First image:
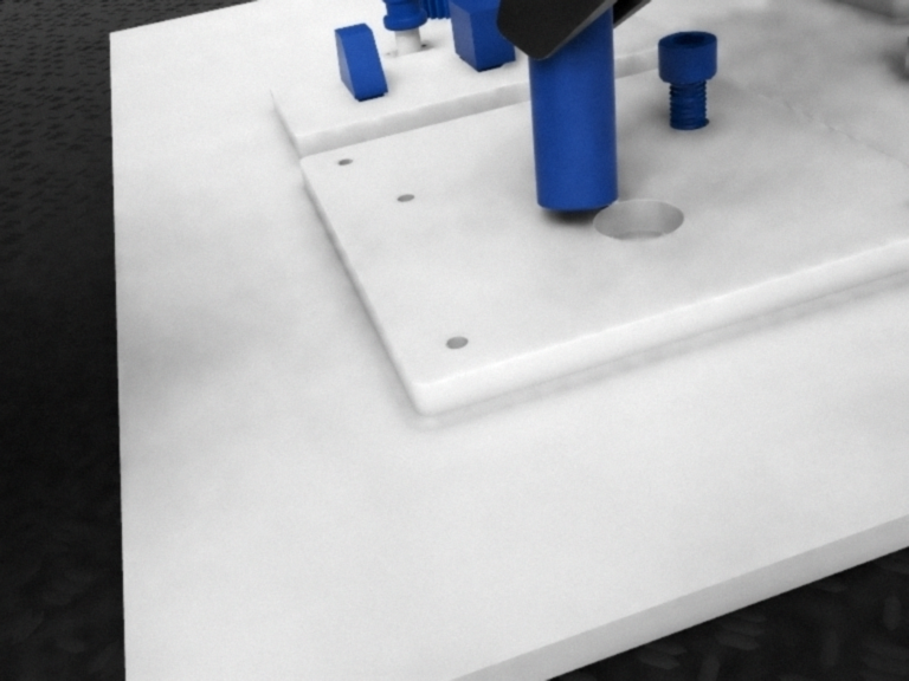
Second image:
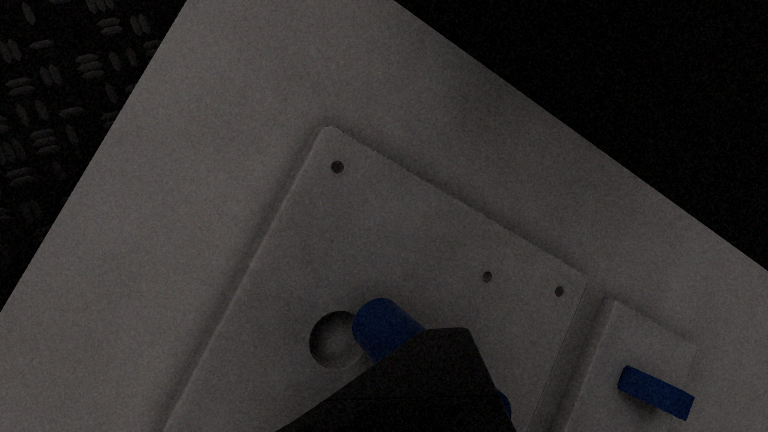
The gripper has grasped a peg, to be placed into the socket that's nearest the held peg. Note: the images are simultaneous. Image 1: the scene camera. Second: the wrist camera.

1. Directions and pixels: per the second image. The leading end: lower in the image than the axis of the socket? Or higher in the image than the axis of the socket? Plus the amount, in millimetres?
5.2 mm higher

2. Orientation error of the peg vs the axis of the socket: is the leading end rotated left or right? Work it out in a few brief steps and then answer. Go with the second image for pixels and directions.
Leading end at [376, 322]
10 mm back along its center line: [391, 338]
If it were straight, that would be at [387, 332]
The difference has a component of 4.1 px right
At about 3.45 px/mm, that's 4.1 / 3.45 = 1.2 mm
Its back end leans asin(1.2 / 10) = 7° that way, so its leading end points left
Answer: left

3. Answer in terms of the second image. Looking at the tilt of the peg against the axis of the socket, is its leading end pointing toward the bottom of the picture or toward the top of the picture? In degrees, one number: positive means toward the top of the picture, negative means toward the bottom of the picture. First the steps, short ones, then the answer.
Leading end at [376, 322]
10 mm back along its center line: [391, 338]
If it were straight, that would be at [387, 332]
The difference has a component of 6.6 px toward the bottom of the picture
At about 3.62 px/mm, that's 6.6 / 3.62 = 1.8 mm
Its back end leans asin(1.8 / 10) = 10° that way, so its leading end points toward the top of the picture
Answer: 10
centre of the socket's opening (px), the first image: [638, 218]
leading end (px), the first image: [577, 201]
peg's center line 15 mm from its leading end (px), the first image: [573, 125]
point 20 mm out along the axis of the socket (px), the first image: [634, 121]
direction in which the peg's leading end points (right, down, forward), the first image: [0.09, 0.93, 0.35]
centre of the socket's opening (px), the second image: [338, 340]
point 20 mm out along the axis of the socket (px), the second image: [356, 363]
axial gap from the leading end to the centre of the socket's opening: 3.5 mm
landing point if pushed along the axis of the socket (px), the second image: [373, 319]
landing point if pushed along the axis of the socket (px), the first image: [578, 217]
